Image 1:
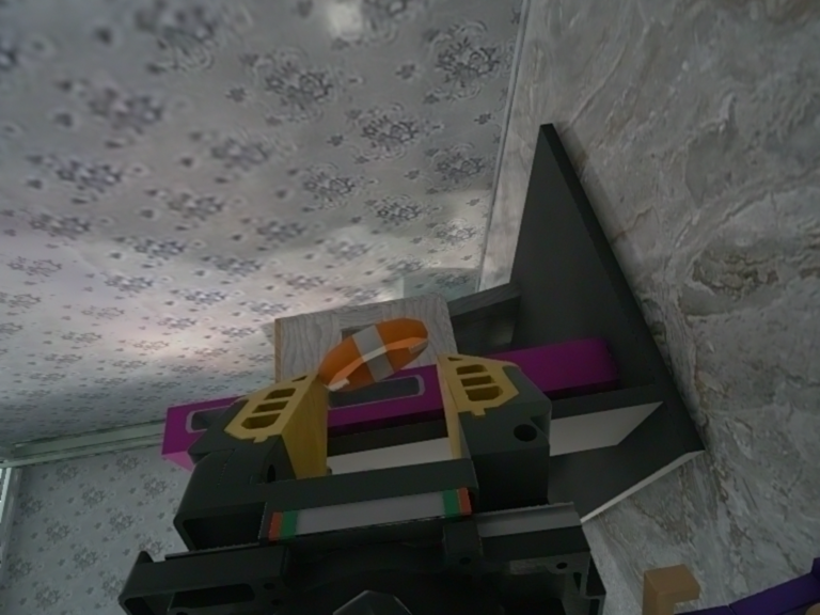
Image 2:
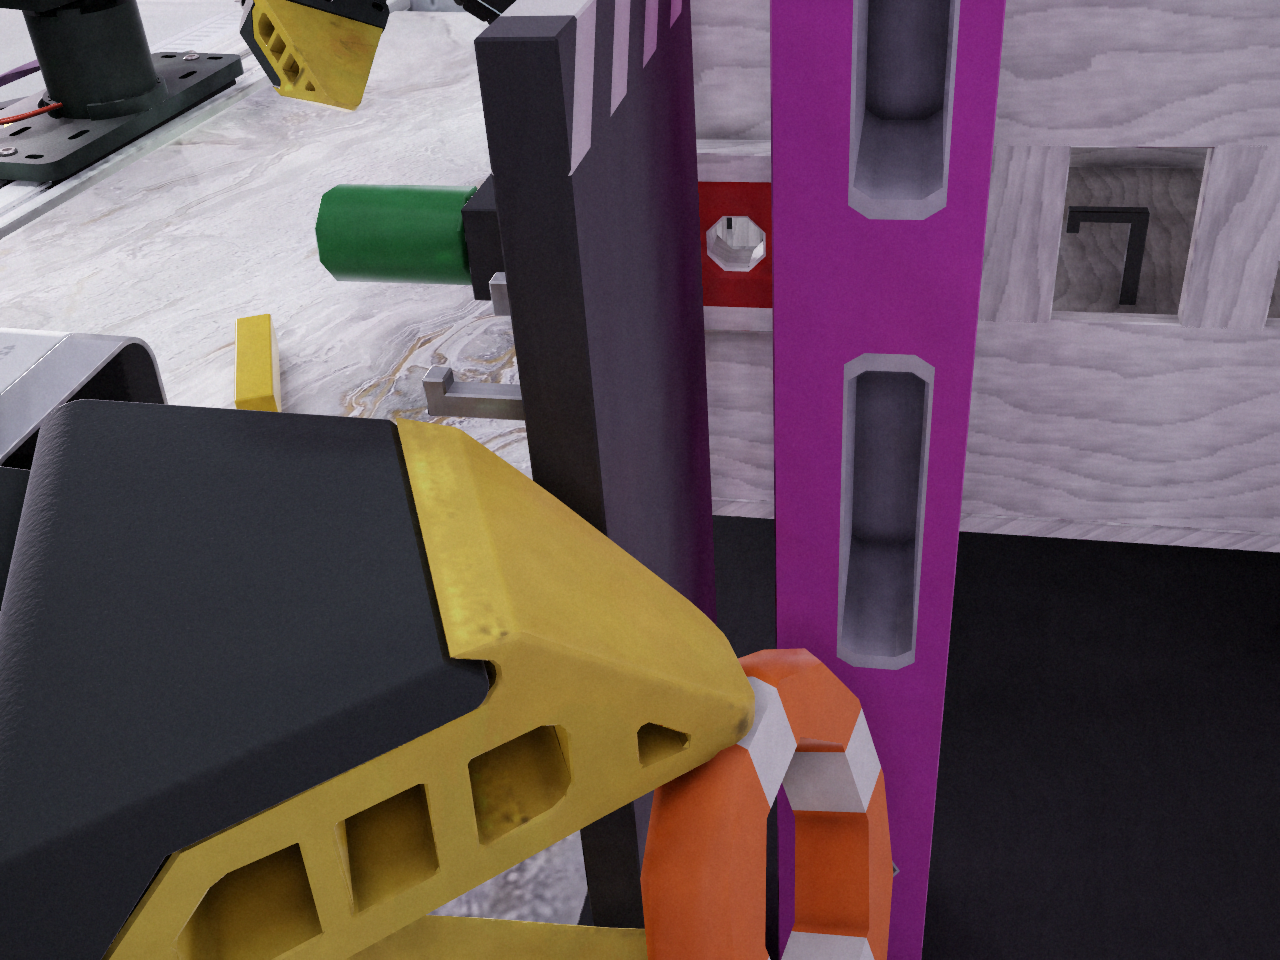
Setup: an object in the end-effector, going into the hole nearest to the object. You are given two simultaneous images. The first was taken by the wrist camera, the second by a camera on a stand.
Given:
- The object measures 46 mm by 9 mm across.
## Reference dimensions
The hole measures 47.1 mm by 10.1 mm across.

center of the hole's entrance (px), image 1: (373, 392)
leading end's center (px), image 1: (381, 369)
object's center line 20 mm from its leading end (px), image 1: (375, 358)
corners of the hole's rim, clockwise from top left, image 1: (327, 390), (417, 375), (420, 393), (328, 409)
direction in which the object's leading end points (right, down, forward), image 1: [0.05, 0.36, 0.93]
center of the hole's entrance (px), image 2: (881, 524)
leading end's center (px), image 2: (838, 728)
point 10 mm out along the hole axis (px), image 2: (878, 569)
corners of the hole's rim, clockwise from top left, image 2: (848, 369), (930, 372), (911, 658), (840, 652)
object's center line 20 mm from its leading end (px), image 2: (790, 854)
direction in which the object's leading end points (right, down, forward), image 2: [0.38, -0.52, 0.76]
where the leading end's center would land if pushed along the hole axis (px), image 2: (853, 565)
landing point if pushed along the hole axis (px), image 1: (388, 396)
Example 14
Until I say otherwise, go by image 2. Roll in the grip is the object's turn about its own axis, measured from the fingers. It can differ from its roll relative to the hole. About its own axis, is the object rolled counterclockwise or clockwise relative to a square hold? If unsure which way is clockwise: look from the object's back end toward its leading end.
counterclockwise
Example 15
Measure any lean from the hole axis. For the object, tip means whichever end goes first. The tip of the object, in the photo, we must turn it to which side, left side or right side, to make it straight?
left
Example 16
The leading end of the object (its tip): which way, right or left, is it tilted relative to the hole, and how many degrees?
Right, 11°
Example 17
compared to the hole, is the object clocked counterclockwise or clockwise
counterclockwise
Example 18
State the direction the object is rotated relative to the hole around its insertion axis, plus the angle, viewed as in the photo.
counterclockwise, 17°
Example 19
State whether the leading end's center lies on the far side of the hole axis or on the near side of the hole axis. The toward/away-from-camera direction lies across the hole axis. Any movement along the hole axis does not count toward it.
far side
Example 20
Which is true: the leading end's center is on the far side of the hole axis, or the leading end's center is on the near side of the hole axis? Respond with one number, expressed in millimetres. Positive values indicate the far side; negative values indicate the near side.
7.4
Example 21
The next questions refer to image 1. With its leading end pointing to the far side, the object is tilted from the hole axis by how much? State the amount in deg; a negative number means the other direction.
11
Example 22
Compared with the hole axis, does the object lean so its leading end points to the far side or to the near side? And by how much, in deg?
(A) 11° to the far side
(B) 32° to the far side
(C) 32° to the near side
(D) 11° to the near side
A
